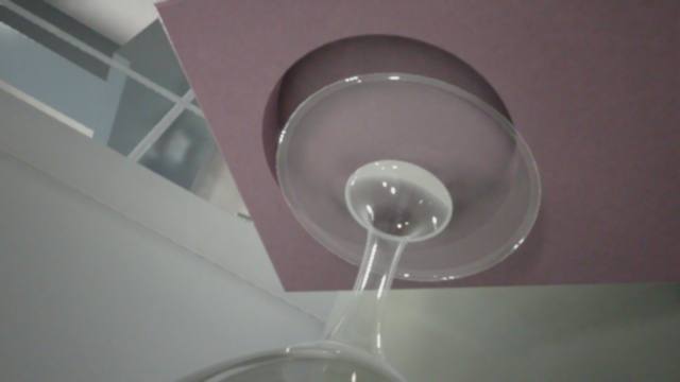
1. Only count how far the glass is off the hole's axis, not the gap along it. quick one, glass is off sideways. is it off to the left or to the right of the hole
to the right

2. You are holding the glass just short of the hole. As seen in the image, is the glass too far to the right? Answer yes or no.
Yes

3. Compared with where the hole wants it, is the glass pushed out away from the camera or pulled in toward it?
Pushed out

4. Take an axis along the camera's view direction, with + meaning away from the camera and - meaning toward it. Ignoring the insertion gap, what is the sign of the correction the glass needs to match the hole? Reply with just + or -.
-

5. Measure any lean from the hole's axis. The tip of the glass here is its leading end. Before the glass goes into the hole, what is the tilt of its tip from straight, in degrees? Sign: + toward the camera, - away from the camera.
+4°

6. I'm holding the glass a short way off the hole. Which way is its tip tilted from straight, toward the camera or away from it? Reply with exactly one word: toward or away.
toward
